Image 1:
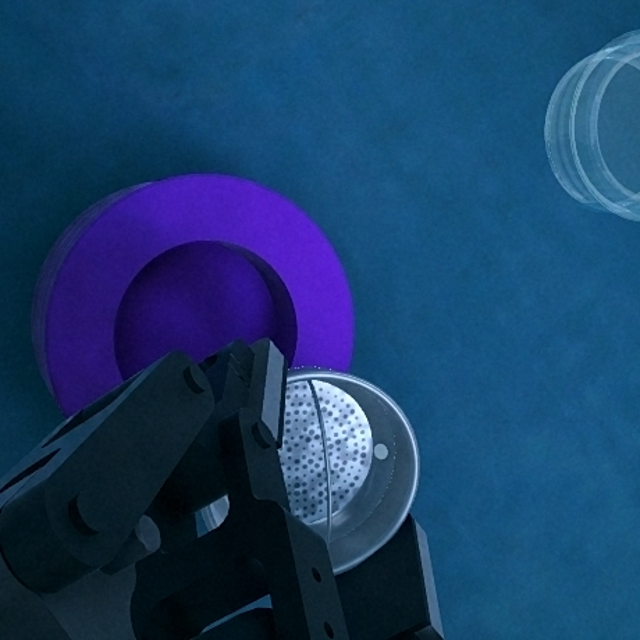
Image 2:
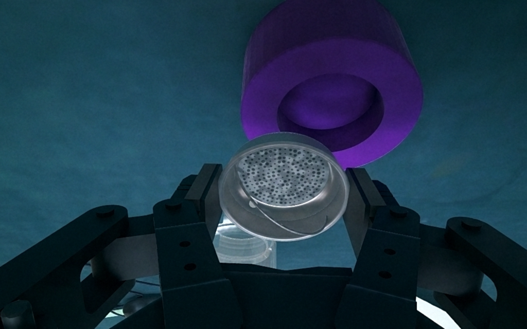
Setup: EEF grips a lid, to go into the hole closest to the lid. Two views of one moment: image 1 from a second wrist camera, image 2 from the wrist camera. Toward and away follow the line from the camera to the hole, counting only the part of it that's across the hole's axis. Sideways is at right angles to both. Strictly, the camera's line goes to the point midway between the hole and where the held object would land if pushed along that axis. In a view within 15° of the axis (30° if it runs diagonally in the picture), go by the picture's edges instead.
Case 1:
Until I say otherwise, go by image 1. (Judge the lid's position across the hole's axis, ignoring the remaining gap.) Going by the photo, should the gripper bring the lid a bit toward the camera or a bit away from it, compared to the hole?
A bit toward the camera, 20.5 mm.
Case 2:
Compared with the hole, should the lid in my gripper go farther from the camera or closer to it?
It should go closer to the camera.
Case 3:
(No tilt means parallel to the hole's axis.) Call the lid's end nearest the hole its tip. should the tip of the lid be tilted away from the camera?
no
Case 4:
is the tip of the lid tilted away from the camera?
yes
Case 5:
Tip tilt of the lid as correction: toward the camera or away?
As correction, the tip should be tilted 2° toward the camera.
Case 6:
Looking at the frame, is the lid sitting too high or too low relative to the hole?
Too low
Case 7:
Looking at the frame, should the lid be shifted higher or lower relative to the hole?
Higher
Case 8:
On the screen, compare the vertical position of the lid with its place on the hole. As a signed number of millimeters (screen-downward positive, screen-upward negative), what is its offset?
+15.5 mm
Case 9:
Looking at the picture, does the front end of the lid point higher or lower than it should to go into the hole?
higher
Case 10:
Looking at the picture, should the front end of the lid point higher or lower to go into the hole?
lower
